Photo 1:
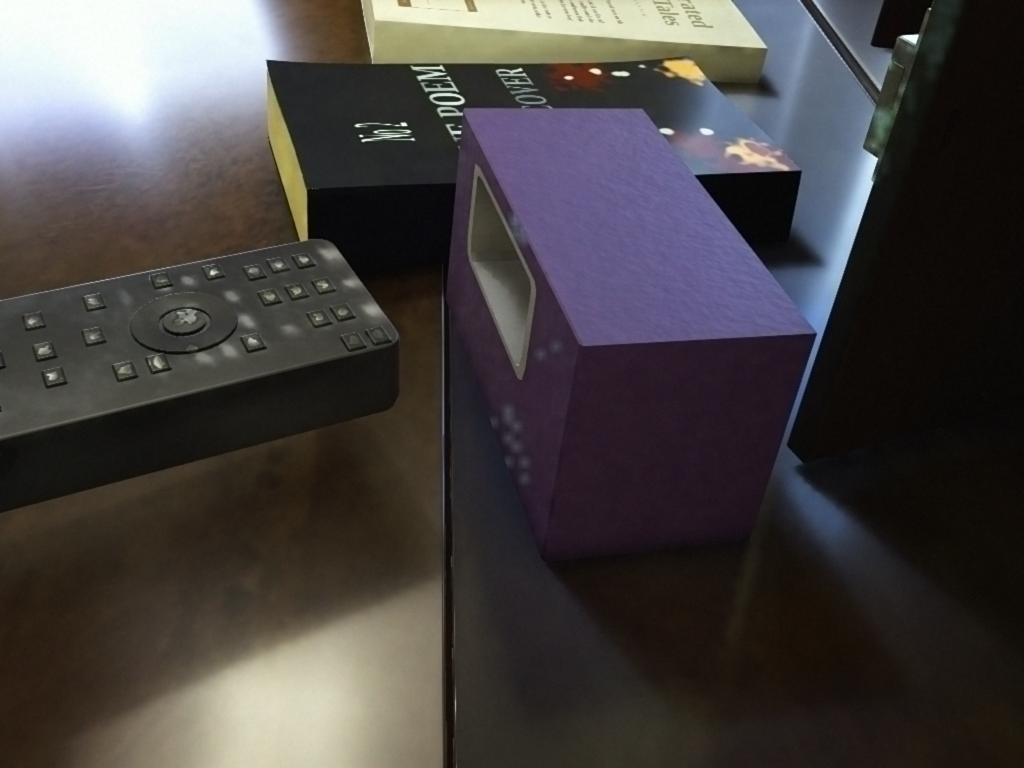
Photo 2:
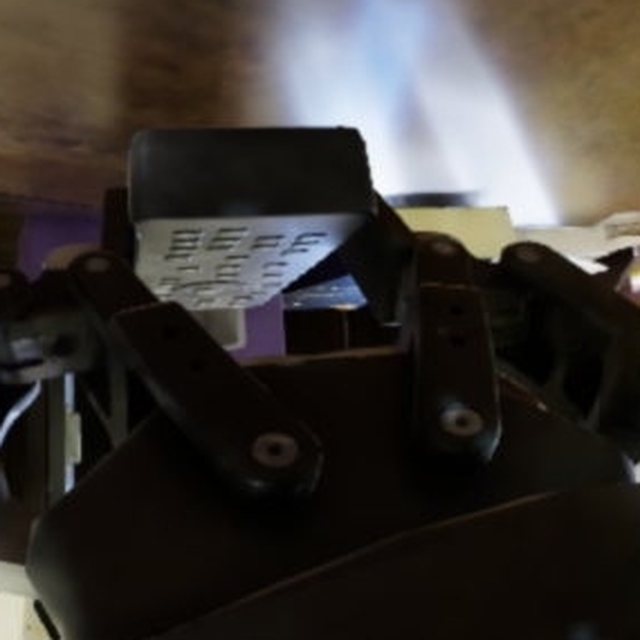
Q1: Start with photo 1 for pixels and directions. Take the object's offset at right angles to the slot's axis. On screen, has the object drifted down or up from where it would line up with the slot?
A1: Down
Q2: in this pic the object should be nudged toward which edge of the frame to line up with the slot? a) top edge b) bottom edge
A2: a
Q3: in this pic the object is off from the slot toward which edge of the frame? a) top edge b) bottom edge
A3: b
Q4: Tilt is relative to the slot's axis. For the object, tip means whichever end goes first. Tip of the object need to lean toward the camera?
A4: Yes
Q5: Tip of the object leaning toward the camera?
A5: No
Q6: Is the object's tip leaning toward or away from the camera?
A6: It's leaning away from the camera.
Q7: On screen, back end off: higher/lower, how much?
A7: Lower, 10°
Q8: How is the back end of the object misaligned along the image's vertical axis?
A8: Tilted down
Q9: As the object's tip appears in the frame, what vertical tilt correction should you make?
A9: Tip tilted down
